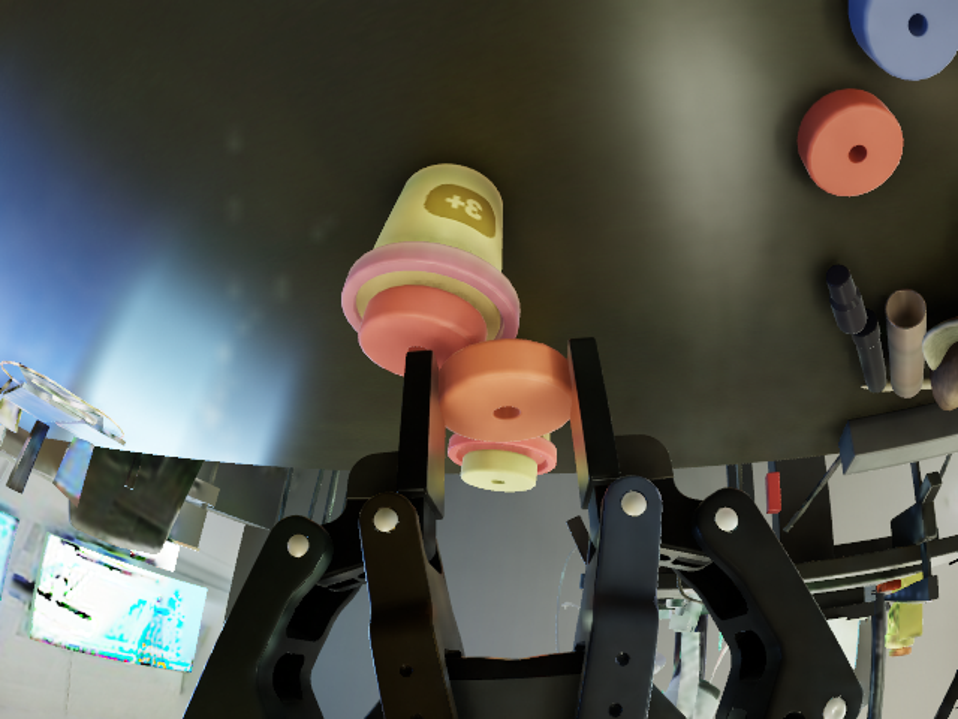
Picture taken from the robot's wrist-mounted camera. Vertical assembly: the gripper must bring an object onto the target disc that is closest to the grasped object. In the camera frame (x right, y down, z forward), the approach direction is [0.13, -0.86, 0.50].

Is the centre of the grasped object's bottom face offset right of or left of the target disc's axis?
right

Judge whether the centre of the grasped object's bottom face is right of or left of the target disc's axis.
right

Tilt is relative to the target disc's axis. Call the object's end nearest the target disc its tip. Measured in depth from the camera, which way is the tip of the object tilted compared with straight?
Away from the camera

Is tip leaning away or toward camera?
away

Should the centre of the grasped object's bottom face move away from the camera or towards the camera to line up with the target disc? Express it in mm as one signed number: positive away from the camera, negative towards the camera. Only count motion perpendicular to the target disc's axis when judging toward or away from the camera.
5.0

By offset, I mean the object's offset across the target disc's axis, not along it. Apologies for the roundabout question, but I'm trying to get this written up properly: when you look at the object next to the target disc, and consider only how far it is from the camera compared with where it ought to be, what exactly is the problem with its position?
It's too close to the camera

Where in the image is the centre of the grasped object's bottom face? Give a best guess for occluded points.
(504, 378)

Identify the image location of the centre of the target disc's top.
(419, 353)

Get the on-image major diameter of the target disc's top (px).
128 px

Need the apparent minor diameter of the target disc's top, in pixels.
63 px

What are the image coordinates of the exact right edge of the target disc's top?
(482, 364)

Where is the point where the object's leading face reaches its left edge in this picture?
(436, 374)

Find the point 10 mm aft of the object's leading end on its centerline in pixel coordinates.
(506, 410)

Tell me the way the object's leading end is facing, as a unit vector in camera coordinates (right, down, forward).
[-0.01, -0.82, 0.58]

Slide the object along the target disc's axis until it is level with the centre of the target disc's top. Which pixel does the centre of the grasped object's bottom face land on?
(507, 359)
